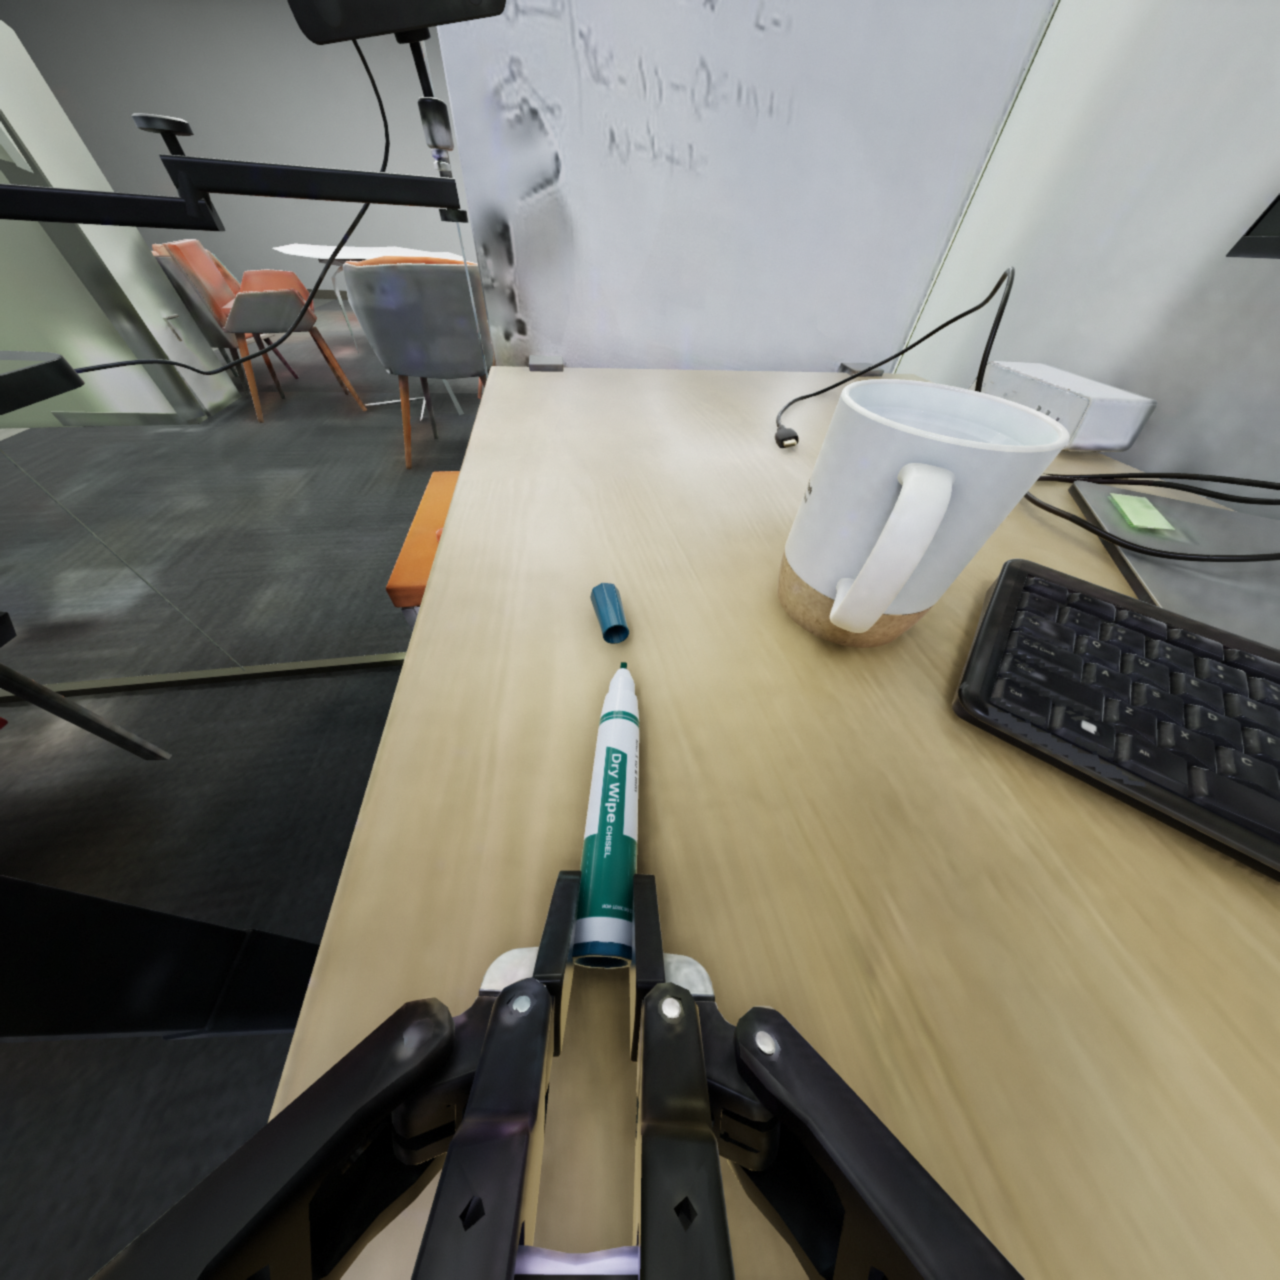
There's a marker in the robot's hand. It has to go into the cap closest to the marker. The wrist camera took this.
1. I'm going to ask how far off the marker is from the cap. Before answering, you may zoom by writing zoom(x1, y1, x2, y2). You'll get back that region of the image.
zoom(580, 590, 690, 700)
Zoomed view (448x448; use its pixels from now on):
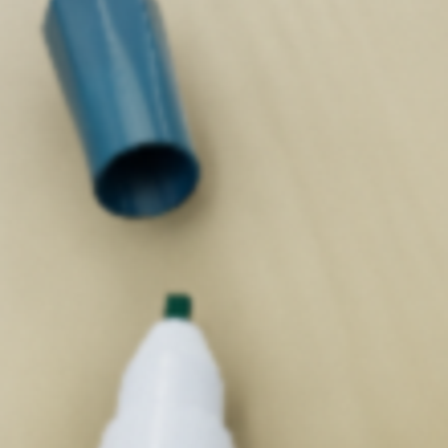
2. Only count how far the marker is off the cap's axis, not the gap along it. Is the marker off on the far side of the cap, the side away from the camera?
Yes
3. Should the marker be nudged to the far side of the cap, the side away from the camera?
No
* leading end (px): (179,298)
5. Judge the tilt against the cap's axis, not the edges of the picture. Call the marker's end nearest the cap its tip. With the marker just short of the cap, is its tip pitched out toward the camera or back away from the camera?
Back away from the camera
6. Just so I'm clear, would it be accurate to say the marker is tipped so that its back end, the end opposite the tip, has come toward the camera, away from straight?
Yes
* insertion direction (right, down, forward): [-0.24, -0.71, 0.67]
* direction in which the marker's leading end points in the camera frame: [0.02, -0.67, 0.74]
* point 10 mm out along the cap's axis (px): (162,235)
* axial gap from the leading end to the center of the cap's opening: 17.7 mm
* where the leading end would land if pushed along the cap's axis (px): (151,199)
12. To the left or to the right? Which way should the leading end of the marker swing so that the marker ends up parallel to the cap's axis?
left
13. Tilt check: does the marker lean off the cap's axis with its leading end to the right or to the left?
right
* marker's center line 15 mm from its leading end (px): (172,388)
